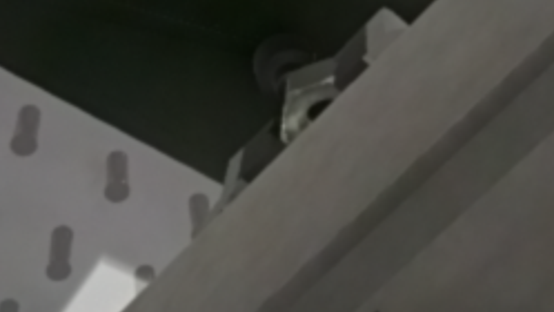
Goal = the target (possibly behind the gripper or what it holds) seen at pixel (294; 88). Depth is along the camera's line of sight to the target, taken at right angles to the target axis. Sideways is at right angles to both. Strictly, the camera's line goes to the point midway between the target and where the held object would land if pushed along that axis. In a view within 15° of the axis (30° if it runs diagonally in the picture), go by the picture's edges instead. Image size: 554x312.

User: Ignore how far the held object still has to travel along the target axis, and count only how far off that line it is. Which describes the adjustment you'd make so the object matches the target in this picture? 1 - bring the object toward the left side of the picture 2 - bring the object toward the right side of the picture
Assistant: 1

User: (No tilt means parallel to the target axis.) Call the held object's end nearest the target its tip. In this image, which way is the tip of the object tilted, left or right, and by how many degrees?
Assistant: Right, 11 degrees

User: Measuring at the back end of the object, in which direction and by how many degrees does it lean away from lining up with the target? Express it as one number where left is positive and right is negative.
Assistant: +11°
